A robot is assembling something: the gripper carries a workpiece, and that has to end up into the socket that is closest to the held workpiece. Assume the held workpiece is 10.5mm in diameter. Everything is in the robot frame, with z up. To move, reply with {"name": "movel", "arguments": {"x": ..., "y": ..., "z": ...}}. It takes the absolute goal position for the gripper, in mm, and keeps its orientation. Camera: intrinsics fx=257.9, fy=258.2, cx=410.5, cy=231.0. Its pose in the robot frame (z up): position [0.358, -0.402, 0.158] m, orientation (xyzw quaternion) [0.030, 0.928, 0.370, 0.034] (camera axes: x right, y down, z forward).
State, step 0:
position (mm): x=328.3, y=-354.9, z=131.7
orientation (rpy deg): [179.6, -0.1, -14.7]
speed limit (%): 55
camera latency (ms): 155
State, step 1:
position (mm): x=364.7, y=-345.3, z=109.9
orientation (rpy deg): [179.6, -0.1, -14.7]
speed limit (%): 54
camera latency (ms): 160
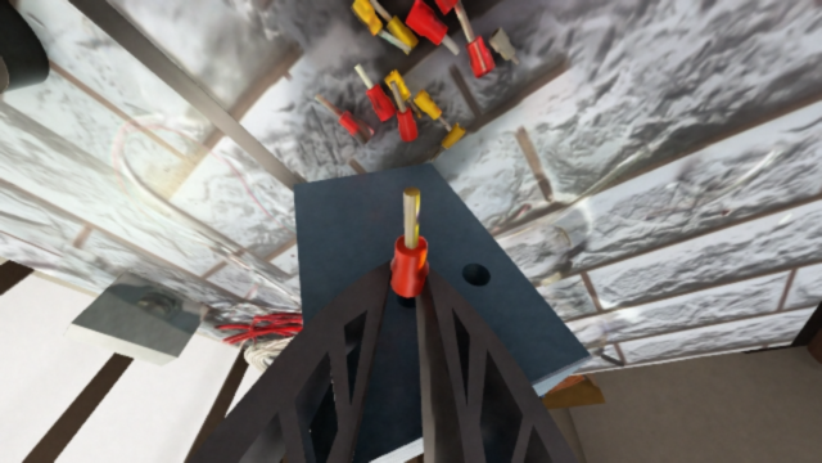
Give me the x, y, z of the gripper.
x=364.7, y=-345.3, z=109.9

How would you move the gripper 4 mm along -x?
{"name": "movel", "arguments": {"x": 360.7, "y": -345.3, "z": 109.9}}

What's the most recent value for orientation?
[179.6, -0.1, -14.7]

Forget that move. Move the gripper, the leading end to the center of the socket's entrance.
{"name": "movel", "arguments": {"x": 366.4, "y": -323.9, "z": 100.1}}
